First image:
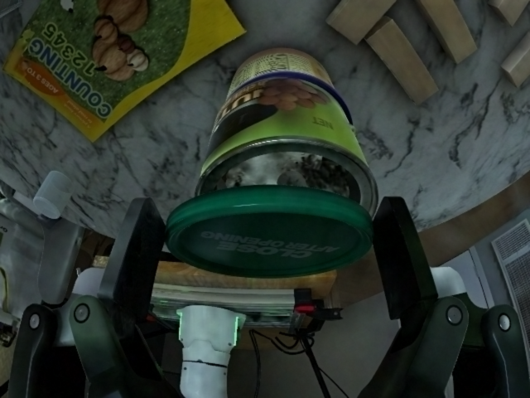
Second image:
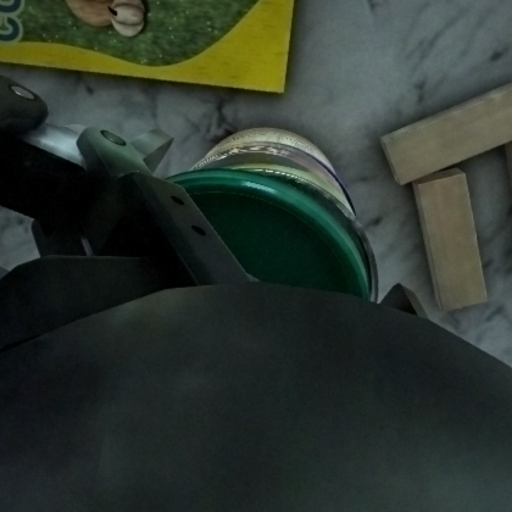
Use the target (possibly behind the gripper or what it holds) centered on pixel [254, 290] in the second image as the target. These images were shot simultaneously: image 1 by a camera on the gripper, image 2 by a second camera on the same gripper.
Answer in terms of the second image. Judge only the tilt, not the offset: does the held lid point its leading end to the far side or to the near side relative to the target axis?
near side

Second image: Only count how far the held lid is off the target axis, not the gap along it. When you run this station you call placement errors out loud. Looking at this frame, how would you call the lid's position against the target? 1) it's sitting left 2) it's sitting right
1

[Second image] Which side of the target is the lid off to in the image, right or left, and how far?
Left, 7.3 mm

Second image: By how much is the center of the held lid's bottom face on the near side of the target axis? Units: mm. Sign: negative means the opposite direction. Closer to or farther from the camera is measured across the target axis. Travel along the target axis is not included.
2.7

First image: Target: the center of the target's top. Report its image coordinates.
(287, 216)

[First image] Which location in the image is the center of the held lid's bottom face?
(269, 239)

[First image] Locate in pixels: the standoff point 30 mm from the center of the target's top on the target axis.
(288, 277)

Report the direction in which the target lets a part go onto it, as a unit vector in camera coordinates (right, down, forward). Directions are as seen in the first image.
[0.02, -0.76, 0.65]

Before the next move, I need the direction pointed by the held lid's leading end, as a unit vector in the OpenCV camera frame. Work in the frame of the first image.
[0.00, -0.87, 0.49]

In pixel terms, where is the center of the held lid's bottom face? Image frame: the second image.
(230, 294)

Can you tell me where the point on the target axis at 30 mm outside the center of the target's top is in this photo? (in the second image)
(247, 333)

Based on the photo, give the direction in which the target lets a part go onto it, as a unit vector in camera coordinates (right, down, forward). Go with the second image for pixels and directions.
[0.03, -0.27, 0.96]

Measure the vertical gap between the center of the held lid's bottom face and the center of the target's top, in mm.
12.3 mm

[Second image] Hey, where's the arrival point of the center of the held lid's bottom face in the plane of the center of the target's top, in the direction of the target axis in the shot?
(234, 279)

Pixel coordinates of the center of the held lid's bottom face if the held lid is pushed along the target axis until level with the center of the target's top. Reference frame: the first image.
(269, 216)
